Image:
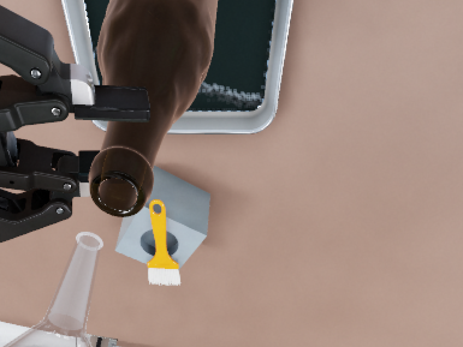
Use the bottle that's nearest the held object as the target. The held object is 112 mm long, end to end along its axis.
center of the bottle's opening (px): [117, 195]
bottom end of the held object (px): [90, 239]
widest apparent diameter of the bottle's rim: 41 px
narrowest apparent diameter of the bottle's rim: 31 px
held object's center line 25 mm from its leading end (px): [76, 285]
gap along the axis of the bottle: 34 mm
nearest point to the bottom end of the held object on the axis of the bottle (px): [104, 244]
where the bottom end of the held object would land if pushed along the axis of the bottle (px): [104, 190]

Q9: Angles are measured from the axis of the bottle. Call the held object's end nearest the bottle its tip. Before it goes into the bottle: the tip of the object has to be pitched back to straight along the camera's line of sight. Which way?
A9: Away from the lens

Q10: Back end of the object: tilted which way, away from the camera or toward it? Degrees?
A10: Away from the camera, 7°
